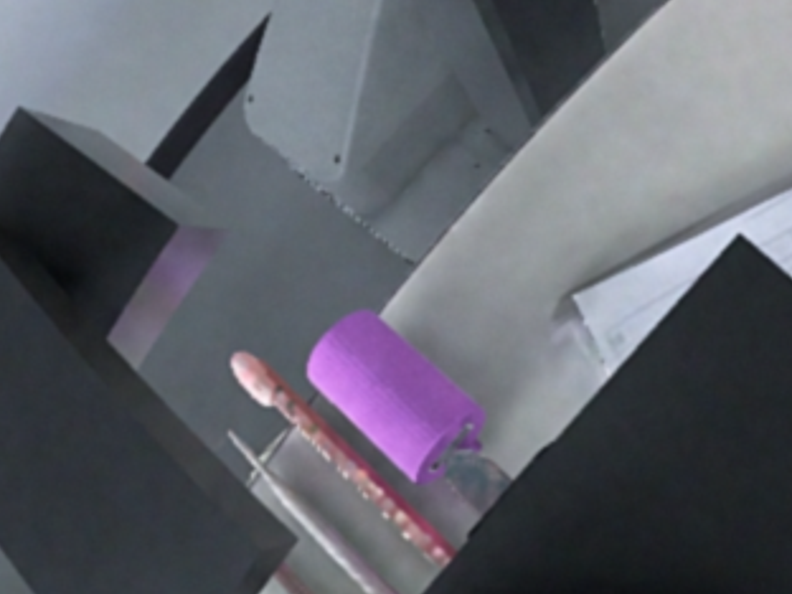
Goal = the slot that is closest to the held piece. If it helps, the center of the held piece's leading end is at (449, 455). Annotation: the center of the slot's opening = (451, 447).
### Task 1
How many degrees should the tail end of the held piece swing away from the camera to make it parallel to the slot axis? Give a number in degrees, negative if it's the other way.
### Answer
0
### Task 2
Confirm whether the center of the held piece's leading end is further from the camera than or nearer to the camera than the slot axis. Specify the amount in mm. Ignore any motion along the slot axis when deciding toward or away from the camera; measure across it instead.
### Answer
Hard to tell from this view: probably between 8 mm nearer and 2 mm further. I'd look again from closer, or from another side.
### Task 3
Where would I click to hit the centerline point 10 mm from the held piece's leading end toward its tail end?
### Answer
(478, 482)
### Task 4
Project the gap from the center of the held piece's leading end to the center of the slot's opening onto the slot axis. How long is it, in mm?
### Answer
2 mm
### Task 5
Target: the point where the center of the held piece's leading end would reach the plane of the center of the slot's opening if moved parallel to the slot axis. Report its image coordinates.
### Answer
(442, 448)
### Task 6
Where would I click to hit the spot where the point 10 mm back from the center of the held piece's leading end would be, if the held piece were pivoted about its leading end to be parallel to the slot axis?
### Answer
(479, 482)
